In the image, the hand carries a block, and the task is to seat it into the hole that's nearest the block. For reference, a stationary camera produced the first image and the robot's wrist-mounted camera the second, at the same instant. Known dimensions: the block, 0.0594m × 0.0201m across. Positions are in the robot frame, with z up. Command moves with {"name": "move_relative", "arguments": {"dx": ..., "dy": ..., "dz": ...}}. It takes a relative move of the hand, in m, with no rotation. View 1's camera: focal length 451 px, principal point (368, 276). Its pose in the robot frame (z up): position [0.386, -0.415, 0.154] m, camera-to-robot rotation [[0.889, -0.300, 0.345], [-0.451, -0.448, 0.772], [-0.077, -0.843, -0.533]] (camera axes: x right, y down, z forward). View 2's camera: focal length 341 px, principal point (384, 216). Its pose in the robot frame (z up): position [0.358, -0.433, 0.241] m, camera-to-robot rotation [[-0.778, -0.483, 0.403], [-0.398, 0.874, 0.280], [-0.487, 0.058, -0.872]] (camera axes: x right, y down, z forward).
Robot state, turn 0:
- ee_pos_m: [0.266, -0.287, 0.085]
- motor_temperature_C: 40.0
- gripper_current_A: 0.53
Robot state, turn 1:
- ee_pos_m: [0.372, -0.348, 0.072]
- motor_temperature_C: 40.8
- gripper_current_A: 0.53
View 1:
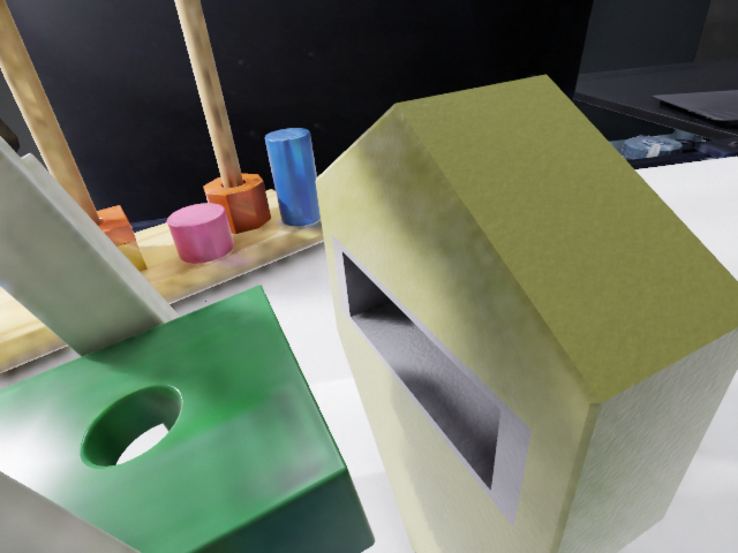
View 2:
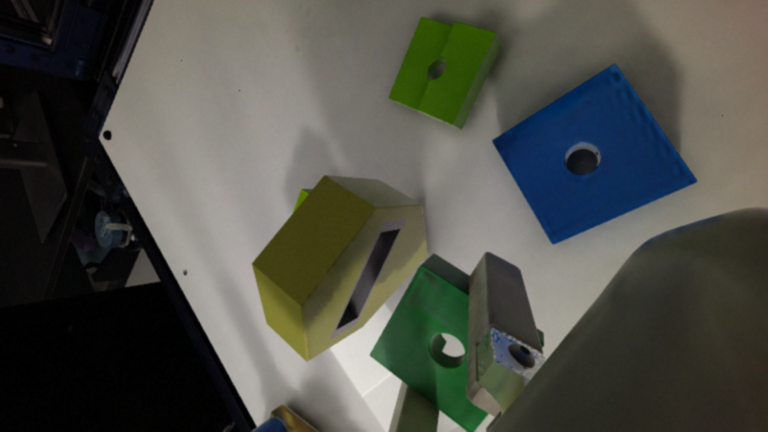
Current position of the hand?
[0.372, -0.348, 0.072]
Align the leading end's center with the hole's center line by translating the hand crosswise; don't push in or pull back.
{"name": "move_relative", "arguments": {"dx": 0.000, "dy": 0.000, "dz": 0.000}}
